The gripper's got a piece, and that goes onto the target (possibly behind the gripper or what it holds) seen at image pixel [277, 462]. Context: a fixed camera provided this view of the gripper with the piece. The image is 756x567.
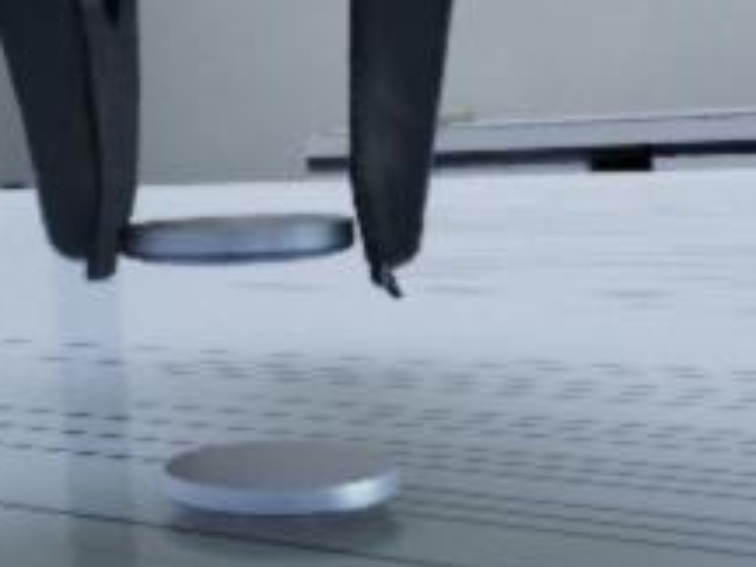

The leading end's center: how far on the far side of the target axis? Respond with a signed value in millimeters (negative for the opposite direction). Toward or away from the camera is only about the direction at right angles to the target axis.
-2.0
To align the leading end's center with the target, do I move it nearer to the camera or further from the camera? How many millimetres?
2.0 mm further
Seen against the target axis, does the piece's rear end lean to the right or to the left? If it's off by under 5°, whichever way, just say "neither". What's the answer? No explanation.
neither
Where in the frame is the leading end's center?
[235, 258]
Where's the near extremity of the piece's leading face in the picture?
[235, 267]
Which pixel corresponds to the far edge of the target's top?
[275, 439]
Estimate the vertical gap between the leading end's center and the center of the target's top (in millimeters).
18.2
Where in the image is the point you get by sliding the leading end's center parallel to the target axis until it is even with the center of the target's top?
[248, 468]
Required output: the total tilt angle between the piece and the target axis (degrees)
1
